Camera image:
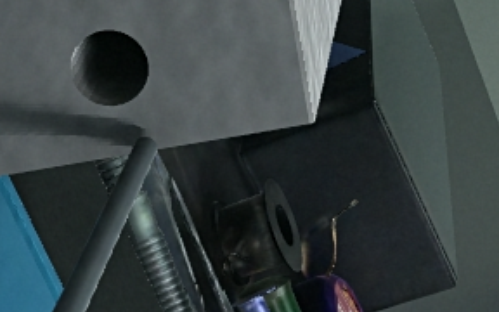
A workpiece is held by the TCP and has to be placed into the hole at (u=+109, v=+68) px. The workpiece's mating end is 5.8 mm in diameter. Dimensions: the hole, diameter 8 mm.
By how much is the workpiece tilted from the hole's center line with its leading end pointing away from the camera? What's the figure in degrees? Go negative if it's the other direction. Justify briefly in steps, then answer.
Leading end at x=146, y=146
20 mm back along its center line: x=88, y=270
If it were straight, that would be at x=111, y=231
The difference has a component of 47.9 px away from the camera
At about 9.45 px/mm, that's 47.9 / 9.45 = 5.1 mm
Its back end leans asin(5.1 / 20) = 15° that way, so its leading end points toward the camera
So: -15
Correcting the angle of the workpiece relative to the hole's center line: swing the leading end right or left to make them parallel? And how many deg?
1 degree left
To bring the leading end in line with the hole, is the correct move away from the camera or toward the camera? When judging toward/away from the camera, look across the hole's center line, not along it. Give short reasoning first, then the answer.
Leading end at x=146, y=146, hole at x=109, y=68
Gap along the axis ≈ 1.7 mm
Pushed straight in, it lands at x=149, y=139
Its miss has a component of 49.3 px away from the camera
Scale that way ≈ 9.26 px/mm
Offset = 49.3 / 9.26 = 5.3 mm
So: toward
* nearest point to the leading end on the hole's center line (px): x=106, y=74
